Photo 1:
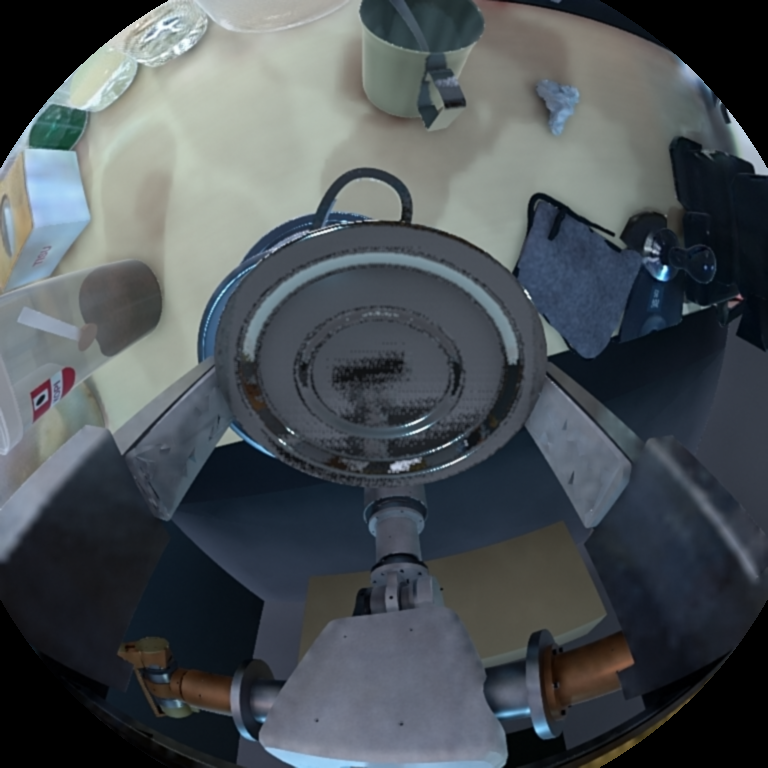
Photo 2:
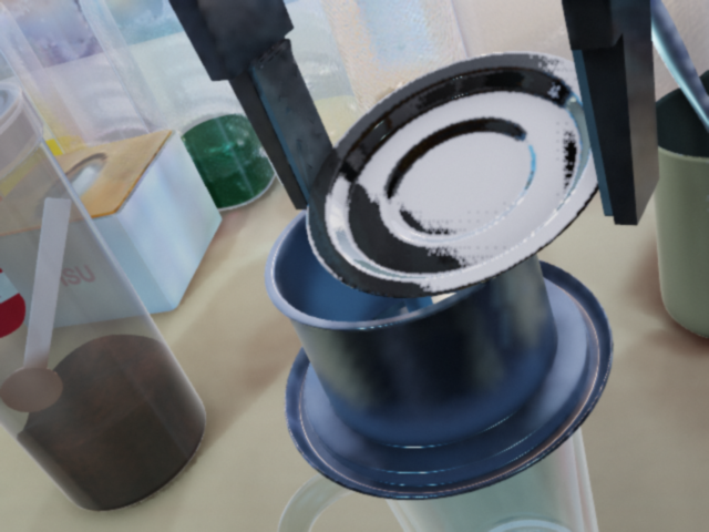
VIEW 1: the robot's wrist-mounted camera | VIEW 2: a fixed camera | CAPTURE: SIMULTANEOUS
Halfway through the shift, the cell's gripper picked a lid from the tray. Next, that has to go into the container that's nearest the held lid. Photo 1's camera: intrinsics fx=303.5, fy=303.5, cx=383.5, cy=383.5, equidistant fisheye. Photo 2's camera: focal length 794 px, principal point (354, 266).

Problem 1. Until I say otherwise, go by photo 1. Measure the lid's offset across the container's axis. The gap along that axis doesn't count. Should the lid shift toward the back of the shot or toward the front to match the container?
Toward the back

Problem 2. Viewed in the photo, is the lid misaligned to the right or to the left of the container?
Right

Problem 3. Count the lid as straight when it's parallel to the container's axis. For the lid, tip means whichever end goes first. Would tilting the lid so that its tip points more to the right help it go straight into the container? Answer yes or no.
yes

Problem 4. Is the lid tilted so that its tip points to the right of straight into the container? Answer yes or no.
no

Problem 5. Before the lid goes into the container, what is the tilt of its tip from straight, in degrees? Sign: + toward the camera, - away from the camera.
+13.5°

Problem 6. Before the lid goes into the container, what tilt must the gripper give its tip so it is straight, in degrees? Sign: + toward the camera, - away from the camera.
-13.5°
